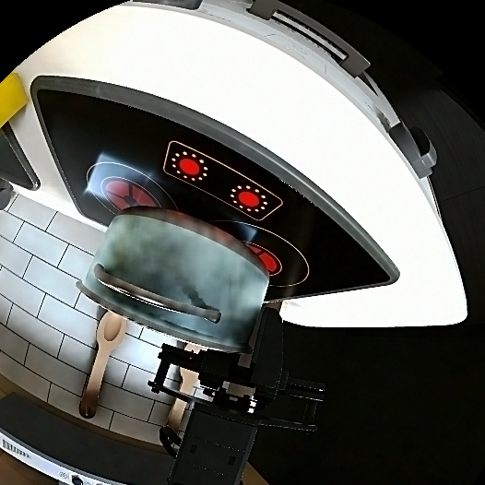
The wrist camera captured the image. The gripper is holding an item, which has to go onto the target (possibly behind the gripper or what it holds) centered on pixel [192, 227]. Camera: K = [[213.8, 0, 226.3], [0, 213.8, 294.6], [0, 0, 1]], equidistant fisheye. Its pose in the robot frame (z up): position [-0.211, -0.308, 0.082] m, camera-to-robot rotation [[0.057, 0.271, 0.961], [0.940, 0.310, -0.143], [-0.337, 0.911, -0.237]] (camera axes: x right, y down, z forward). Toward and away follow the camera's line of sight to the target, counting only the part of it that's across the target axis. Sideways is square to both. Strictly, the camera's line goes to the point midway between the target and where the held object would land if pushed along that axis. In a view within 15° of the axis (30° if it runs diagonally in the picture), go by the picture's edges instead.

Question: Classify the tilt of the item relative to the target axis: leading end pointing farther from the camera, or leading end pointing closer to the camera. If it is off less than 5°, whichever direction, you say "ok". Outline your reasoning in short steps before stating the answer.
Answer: If it were straight, the item would be seen about 67° from end-on
It's seen about 76° from end-on
Its tail end leans 76 - 67 = 9° farther from the camera, so its leading end points closer to the camera
Answer: closer

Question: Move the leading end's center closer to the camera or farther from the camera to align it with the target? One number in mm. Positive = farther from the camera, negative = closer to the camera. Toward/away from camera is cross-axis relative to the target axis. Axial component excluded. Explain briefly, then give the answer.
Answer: Leading end at [194, 243], target at [192, 227]
Gap along the axis ≈ 21.0 mm
Pushed straight on, it lands at [205, 219]
Its miss has a component of 13.7 px closer to the camera
Scale that way ≈ 0.62 px/mm
Offset = 13.7 / 0.62 = 22.1 mm
Answer: 22.1

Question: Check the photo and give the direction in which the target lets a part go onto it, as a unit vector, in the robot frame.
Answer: [0.00, 0.00, -1.00]

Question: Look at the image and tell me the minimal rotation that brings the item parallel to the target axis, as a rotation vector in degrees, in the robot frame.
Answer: [-2, -9, 0]

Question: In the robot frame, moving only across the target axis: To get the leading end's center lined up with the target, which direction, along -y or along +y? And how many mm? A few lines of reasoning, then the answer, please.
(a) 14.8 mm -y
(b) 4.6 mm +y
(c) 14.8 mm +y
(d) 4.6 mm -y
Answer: Move right ≈ -6.4 mm, along [0.41, 0.91, 0.00]
Move farther from the camera ≈ 22.0 mm, along [0.91, -0.41, 0.00]
y: -6.4 × 0.91 + 22.0 × -0.41 = -14.8 mm
Answer: a

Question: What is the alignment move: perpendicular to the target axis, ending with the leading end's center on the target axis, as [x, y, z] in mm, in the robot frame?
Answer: [17.6, -14.8, 0.0]

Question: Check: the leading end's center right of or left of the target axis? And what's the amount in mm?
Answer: right, 6.4 mm

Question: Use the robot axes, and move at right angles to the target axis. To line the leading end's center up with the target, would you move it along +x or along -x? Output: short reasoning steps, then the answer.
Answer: Move right ≈ -6.4 mm, along [0.41, 0.91, 0.00]
Move farther from the camera ≈ 22.0 mm, along [0.91, -0.41, 0.00]
x: -6.4 × 0.41 + 22.0 × 0.91 = 17.4 mm
Answer: +x
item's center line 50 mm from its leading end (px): [166, 312]
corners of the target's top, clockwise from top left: [34, 88], [393, 280], [265, 300], [82, 215]
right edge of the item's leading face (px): [258, 272]
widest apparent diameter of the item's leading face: 150 px
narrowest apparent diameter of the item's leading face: 41 px
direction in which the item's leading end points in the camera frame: [0.36, -0.93, 0.08]
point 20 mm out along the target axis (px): [181, 248]
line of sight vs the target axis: 63°
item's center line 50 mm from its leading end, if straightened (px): [164, 312]
